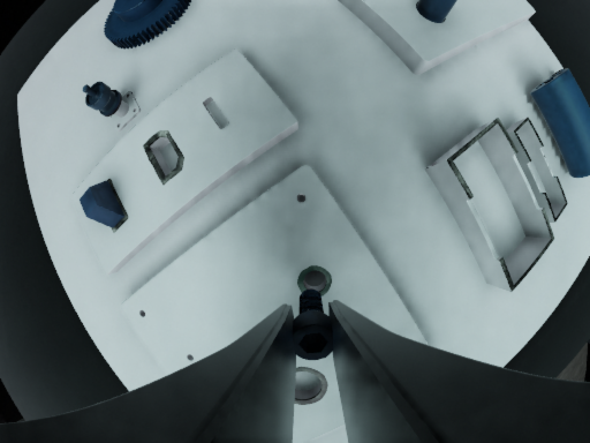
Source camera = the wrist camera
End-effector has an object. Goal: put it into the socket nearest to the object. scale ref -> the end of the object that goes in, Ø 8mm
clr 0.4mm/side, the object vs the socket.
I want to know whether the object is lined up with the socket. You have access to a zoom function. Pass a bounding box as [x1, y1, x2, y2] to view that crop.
[260, 230, 380, 350]
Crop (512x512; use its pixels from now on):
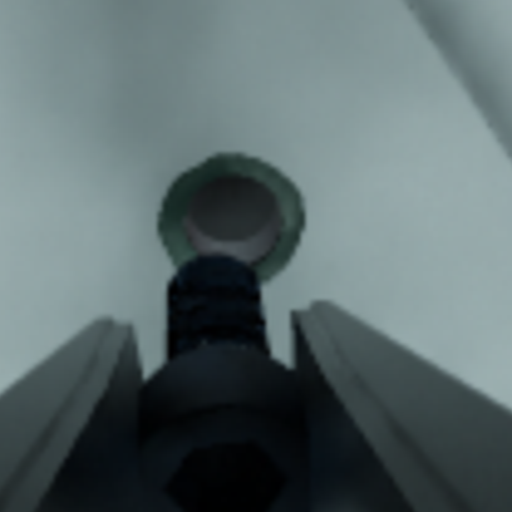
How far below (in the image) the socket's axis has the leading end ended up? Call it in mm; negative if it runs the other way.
4.9
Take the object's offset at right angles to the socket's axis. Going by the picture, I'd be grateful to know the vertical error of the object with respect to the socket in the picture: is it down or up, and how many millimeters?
Down, 4.9 mm
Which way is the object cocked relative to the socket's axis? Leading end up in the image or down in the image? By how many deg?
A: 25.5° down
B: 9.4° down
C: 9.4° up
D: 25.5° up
C
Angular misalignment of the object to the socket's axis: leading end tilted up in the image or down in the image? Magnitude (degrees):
up, 9.4°
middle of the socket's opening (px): (234, 222)
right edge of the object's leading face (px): (261, 292)
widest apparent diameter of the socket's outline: 99 px
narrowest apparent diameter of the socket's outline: 94 px
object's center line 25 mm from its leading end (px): (224, 458)
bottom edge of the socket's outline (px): (233, 270)
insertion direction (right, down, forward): [0.04, 0.00, 1.00]
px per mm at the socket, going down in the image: 10.7
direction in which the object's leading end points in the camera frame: [0.03, -0.16, 0.99]
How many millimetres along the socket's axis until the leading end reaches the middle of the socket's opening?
Can't tell exactly from nearly end-on: roughly 0 to 8 mm. A side view would settle it.
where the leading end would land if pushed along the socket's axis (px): (212, 273)
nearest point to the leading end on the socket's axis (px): (236, 238)
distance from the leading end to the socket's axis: 5.2 mm
